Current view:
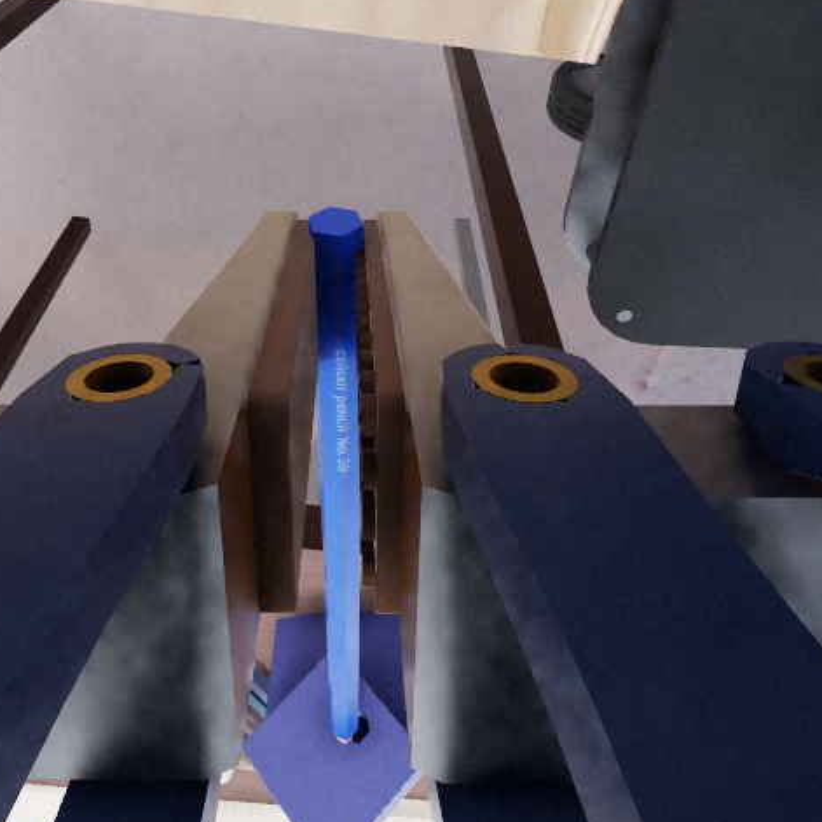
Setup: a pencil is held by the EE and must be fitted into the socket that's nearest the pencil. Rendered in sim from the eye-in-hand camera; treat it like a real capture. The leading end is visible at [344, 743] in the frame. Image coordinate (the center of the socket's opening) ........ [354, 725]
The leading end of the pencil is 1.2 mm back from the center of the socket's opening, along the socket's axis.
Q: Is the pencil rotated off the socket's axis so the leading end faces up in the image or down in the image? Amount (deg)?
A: 15.3° down
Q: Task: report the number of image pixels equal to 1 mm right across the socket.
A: 3.6
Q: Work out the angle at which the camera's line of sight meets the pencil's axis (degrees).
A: 19.7
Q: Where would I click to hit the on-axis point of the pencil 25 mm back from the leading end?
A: [343, 702]
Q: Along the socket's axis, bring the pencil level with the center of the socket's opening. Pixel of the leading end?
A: [345, 743]
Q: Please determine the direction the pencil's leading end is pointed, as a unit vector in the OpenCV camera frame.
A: [0.01, 0.80, 0.60]
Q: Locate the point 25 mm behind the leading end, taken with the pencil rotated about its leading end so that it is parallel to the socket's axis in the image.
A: [330, 733]
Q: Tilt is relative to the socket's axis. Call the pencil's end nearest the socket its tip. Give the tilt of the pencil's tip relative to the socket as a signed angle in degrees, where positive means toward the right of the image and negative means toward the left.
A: -7.5°
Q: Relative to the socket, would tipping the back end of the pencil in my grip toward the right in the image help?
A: No
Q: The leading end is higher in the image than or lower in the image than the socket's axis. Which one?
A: Lower
